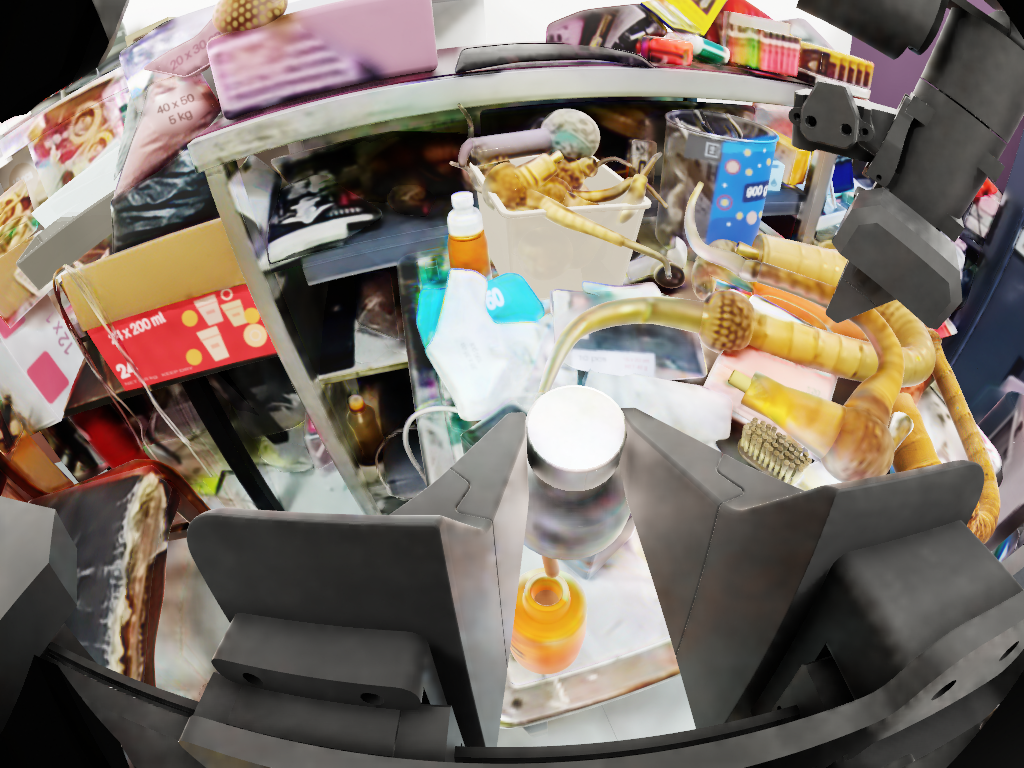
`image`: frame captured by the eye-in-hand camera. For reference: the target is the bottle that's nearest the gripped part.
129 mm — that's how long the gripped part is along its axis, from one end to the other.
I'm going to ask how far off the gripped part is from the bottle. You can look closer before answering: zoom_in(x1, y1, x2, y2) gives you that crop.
zoom_in(490, 520, 600, 630)
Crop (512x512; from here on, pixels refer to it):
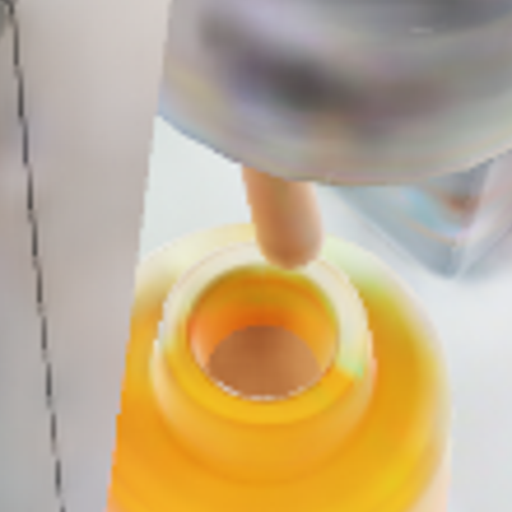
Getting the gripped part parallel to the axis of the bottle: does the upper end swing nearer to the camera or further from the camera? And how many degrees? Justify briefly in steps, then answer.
Leading end at (290, 239)
50 mm back along its center line: (310, 81)
If it were straight, that would be at (301, 1)
The difference has a component of 76.9 px nearer to the camera
At about 11.1 px/mm, that's 76.9 / 11.1 = 6.9 mm
Its upper end leans asin(6.9 / 50) = 8° that way, so its leading end points further from the camera
Answer: 8° further
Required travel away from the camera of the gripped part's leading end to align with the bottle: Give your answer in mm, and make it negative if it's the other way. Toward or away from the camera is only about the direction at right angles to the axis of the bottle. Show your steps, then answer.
Leading end at (290, 239), bottle at (264, 330)
Gap along the axis ≈ 6.3 mm
Pushed straight in, it lands at (289, 262)
Its miss has a component of 68.5 px further from the camera
Scale that way ≈ 9.08 px/mm
Offset = 68.5 / 9.08 = 7.5 mm
Answer: -7.5
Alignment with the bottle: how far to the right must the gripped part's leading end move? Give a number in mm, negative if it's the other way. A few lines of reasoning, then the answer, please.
Leading end at (290, 239), bottle at (264, 330)
Gap along the axis ≈ 6.3 mm
Pushed straight in, it lands at (289, 262)
Its miss has a component of 22.0 px to the right
Scale that way ≈ 10.0 px/mm
Offset = 22.0 / 10.0 = 2.2 mm
Answer: -2.2
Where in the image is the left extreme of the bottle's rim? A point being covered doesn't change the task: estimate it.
(190, 327)
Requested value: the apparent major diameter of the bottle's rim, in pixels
147
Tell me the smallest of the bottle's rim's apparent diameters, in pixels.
132
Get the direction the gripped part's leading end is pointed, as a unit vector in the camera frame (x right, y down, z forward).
[0.05, 0.60, 0.80]
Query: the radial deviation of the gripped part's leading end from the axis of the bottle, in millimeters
7.9
